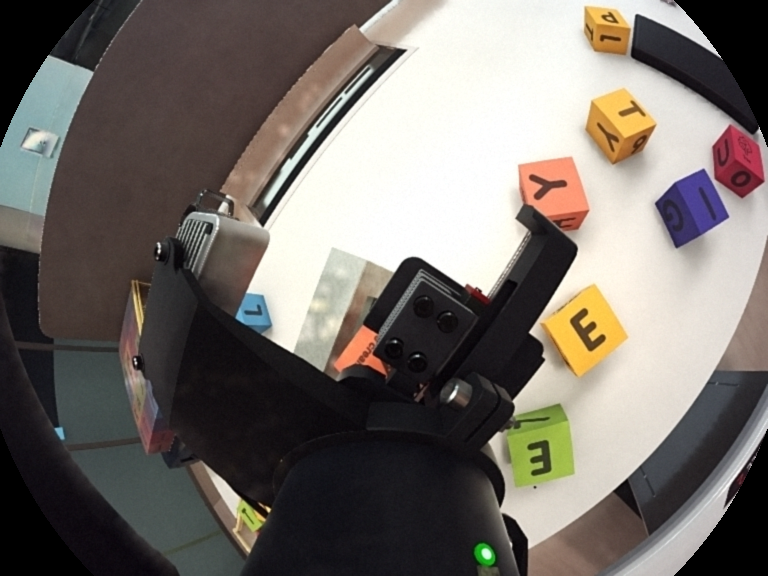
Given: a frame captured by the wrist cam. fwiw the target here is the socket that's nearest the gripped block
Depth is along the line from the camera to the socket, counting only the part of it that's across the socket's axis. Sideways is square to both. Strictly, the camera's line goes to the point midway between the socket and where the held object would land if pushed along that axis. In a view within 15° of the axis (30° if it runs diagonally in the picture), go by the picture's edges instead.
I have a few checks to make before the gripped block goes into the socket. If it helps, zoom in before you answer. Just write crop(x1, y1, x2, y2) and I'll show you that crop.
crop(240, 200, 450, 410)
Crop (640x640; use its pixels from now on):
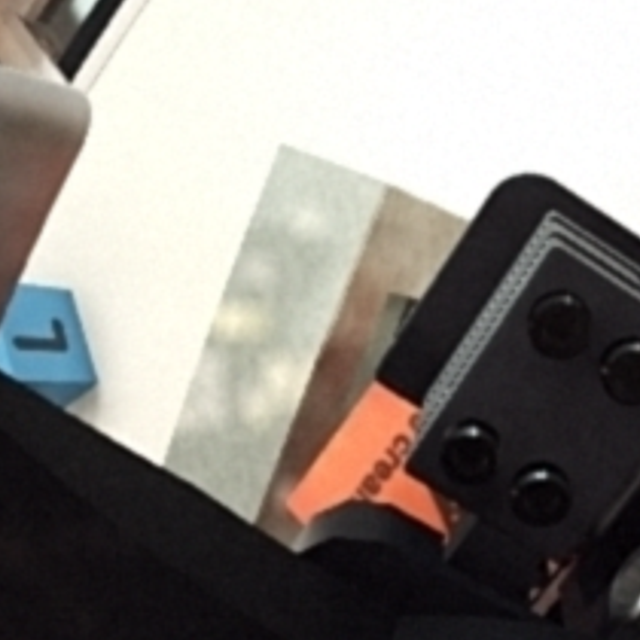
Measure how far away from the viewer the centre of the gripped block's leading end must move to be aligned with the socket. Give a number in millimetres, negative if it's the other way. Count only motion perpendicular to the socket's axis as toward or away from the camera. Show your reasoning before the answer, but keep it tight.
Leading end at (418, 418), socket at (401, 399)
Gap along the axis ≈ 15.6 mm
Pushed straight in, it lands at (361, 387)
Its miss has a component of 41.5 px toward the viewer
Scale that way ≈ 1.97 px/mm
Offset = 41.5 / 1.97 = 21.1 mm
Answer: +21.1
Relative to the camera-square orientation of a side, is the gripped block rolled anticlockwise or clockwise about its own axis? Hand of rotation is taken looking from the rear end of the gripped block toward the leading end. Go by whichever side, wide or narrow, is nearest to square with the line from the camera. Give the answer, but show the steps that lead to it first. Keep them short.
Across its leading end, its midline runs from (352, 505) to (487, 324)
Square to the camera, that would run from (338, 501) to (497, 333)
So it's rolled about 15° anticlockwise
Answer: anticlockwise
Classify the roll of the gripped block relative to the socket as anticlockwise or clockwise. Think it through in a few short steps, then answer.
Across its leading end, its midline runs from (352, 505) to (487, 324)
Matched to the socket, that would run from (357, 504) to (483, 323)
So it's rolled about 5° clockwise
Answer: clockwise
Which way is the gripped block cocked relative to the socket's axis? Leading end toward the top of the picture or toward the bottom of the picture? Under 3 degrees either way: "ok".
up
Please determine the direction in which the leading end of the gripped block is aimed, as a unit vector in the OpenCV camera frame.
[-0.67, -0.54, 0.51]
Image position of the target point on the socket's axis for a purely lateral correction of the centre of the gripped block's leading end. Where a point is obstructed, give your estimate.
(455, 427)
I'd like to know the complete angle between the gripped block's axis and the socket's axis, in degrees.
14
